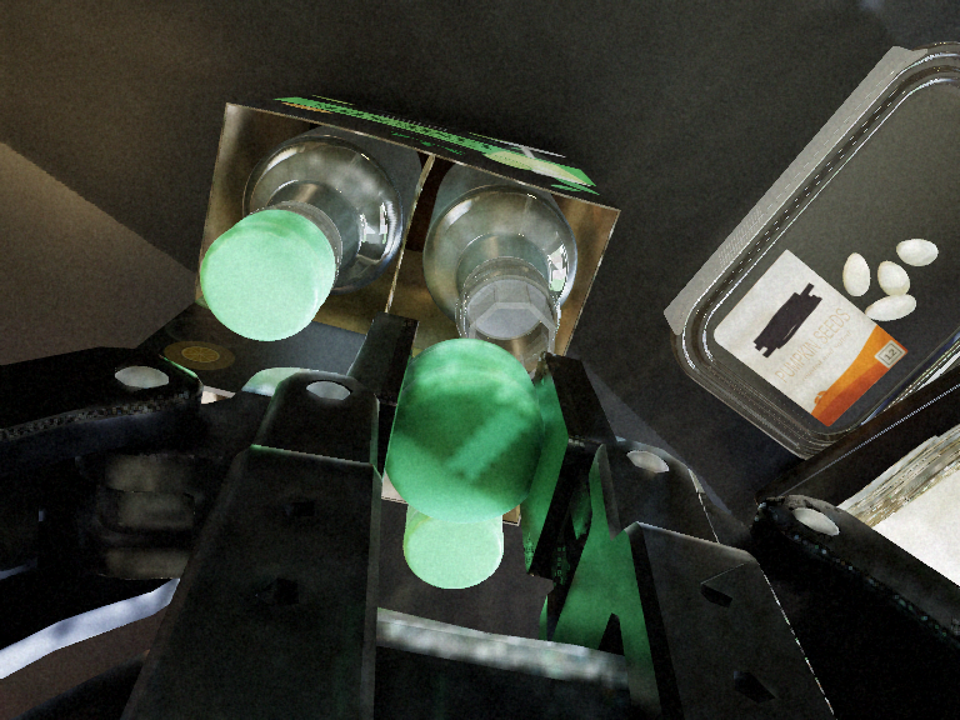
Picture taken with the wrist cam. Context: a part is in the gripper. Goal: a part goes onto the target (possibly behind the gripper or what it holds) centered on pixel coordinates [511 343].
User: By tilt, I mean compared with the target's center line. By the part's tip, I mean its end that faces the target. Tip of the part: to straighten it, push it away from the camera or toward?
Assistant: Toward
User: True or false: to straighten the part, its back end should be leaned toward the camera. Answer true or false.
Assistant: false
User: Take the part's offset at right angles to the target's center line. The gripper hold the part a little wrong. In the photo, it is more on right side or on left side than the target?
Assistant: Left side
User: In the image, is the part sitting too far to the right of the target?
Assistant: No
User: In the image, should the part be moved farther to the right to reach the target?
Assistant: Yes
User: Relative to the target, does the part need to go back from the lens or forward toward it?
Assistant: Back from the lens, 2.7 mm.
